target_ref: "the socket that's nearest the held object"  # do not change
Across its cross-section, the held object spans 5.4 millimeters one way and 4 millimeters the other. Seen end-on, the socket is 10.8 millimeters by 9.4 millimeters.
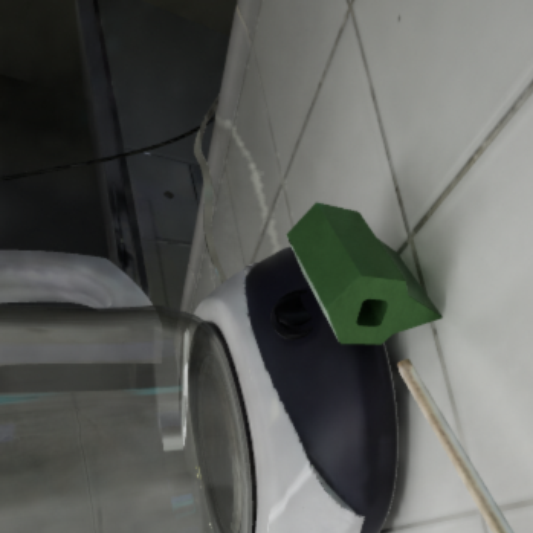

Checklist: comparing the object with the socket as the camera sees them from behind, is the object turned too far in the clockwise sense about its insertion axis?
No

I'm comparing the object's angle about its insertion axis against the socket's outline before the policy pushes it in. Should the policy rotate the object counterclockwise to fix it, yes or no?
No.
